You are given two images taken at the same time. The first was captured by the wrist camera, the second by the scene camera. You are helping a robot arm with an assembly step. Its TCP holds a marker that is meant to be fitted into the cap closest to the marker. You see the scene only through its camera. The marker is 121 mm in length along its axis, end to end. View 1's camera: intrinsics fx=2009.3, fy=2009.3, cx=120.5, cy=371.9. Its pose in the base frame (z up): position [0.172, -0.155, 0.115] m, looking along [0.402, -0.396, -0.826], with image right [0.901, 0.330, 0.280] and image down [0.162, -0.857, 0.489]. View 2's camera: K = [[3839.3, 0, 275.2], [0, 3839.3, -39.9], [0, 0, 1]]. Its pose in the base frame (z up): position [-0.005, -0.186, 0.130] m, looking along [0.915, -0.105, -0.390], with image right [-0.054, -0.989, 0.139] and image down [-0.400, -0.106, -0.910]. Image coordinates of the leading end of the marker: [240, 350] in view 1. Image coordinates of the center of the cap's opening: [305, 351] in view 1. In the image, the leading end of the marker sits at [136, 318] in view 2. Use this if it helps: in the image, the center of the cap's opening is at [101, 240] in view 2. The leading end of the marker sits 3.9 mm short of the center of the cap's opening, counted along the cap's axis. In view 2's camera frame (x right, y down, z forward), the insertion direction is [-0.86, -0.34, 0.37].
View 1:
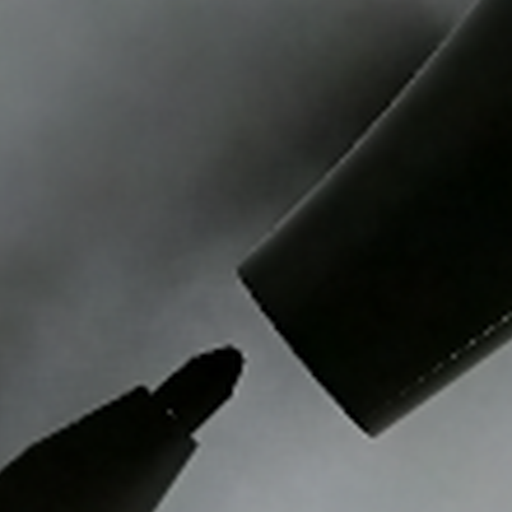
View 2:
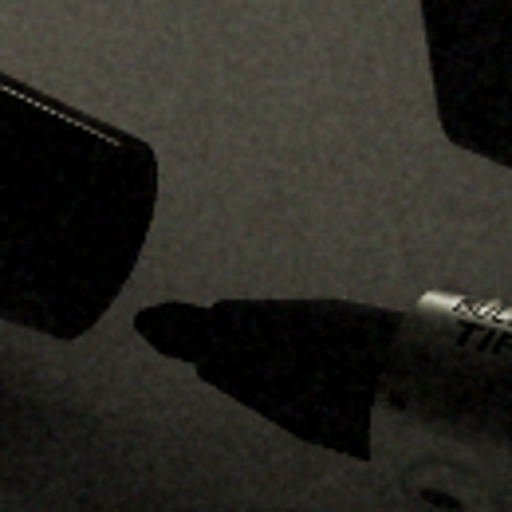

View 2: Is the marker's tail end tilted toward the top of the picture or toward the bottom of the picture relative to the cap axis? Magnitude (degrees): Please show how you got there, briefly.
Leading end at [136, 318]
30 mm back along its center line: [505, 417]
If it were straight, that would be at [507, 482]
The difference has a component of 58.3 px toward the top of the picture
At about 14.69 px/mm, that's 58.3 / 14.69 = 4.0 mm
Its tail end leans asin(4.0 / 30) = 8° that way, so its leading end points toward the bottom of the picture
Final answer: 8° up
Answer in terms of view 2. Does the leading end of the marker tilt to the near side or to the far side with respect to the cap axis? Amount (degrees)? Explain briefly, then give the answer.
If it were straight, the marker would be seen about 68° from end-on
It's seen about 60° from end-on
Its tail end leans 68 - 60 = 8° to the near side, so its leading end points to the far side
Final answer: 8° to the far side
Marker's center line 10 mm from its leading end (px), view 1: [137, 445]
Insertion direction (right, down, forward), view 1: [0.77, -0.62, -0.16]
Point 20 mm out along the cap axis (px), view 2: [344, 345]
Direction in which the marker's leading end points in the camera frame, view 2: [-0.85, -0.18, 0.49]
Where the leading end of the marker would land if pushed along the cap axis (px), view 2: [90, 298]
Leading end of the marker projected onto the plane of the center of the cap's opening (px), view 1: [283, 316]
